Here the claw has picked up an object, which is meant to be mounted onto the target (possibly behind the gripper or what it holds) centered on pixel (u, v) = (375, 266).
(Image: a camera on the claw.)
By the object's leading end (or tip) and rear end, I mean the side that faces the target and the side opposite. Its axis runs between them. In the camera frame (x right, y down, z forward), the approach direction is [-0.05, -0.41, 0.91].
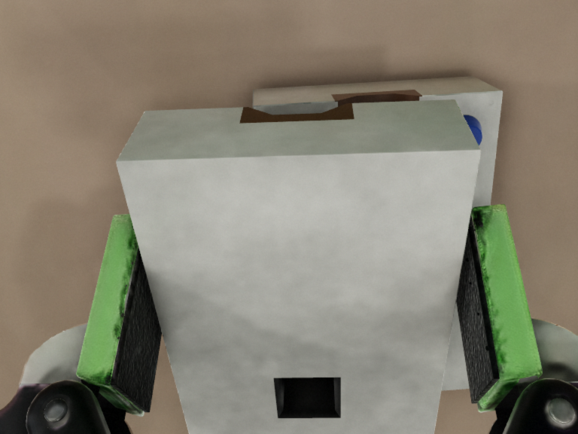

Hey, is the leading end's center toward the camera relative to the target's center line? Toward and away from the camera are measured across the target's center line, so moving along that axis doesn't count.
yes

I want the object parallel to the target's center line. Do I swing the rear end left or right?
right

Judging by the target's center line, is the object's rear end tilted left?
yes

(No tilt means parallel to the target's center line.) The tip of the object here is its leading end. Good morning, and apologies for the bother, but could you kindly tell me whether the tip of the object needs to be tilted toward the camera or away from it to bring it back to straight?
Away

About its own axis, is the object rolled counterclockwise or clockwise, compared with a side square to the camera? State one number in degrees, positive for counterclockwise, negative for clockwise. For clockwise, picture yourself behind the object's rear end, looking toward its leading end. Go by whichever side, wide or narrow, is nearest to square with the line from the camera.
2.5
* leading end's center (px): (305, 280)
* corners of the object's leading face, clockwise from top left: (144, 110), (455, 98), (417, 398), (208, 399)
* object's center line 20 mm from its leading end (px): (305, 338)
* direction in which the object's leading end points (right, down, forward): [0.03, -0.58, 0.81]
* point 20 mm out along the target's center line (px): (390, 302)
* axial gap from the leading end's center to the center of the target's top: 16.8 mm
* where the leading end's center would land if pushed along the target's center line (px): (301, 251)
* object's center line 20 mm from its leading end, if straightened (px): (313, 325)
